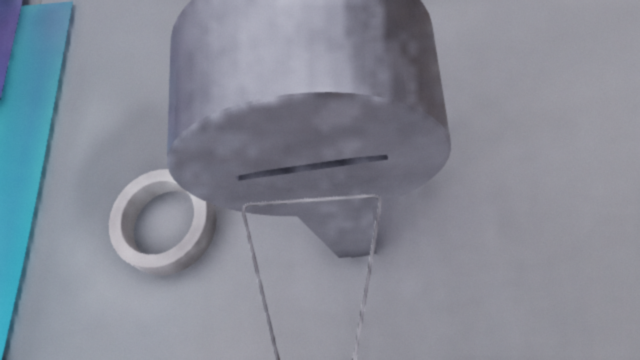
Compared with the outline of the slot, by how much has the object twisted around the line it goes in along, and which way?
Clockwise, 8°.
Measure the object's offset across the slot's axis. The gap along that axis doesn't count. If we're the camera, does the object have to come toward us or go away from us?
toward us
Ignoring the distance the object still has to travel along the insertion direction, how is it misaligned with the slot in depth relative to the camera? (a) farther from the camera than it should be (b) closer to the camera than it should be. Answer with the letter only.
a
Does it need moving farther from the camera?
No.
